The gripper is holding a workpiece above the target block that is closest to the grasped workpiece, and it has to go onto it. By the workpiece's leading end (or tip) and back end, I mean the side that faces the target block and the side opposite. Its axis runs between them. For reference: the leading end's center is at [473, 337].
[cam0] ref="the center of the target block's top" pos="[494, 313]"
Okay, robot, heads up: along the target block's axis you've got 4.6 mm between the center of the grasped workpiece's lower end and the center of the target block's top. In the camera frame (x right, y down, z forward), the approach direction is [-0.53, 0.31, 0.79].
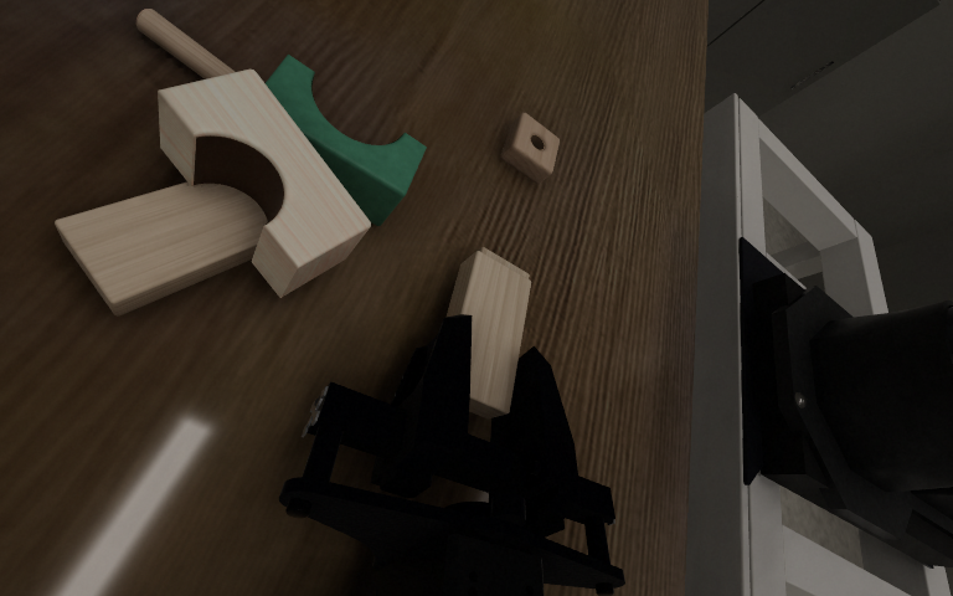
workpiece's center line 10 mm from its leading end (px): [487, 329]
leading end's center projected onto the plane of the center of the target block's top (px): [467, 340]

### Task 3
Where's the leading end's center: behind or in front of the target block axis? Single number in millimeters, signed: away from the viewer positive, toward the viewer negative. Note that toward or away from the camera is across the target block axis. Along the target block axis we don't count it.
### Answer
-18.5

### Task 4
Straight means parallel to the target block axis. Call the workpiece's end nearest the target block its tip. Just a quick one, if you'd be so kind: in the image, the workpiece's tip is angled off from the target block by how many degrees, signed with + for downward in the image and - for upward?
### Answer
+2°
